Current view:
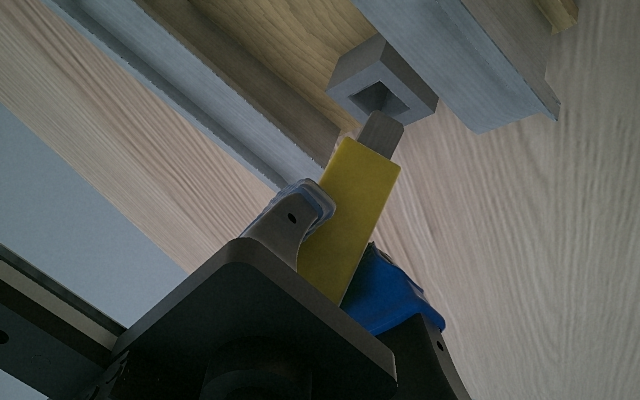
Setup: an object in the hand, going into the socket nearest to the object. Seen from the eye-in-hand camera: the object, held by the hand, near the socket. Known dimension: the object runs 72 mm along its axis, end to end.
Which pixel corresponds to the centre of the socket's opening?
[378, 102]
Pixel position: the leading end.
[384, 124]
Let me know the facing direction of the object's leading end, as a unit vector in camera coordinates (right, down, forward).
[0.41, -0.76, 0.51]
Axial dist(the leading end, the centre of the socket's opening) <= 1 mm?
no
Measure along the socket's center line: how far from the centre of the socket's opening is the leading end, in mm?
10.5 mm
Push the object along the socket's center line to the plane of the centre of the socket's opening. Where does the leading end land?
[392, 101]
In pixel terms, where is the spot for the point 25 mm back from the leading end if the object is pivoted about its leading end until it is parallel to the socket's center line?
[364, 184]
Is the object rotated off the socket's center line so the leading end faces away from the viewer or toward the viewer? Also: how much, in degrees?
away, 2 deg
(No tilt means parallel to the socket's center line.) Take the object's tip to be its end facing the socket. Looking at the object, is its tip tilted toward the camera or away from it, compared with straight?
away
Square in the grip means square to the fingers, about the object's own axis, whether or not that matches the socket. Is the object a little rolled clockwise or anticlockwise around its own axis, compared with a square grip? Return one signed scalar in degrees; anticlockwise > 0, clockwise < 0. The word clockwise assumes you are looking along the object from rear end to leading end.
22
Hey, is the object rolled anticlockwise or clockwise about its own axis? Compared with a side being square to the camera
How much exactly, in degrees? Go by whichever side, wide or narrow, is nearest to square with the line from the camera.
clockwise, 5 deg
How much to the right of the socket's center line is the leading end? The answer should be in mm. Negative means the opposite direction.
4.4
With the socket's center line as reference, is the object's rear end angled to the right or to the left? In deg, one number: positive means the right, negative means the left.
-7
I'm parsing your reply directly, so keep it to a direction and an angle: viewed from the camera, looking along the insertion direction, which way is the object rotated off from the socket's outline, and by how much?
counterclockwise 24°
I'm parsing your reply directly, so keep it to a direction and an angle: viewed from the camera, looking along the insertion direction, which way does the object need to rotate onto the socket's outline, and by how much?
clockwise 24°
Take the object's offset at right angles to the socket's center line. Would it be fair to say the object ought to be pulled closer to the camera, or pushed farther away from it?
pushed
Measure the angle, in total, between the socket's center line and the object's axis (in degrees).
7 deg
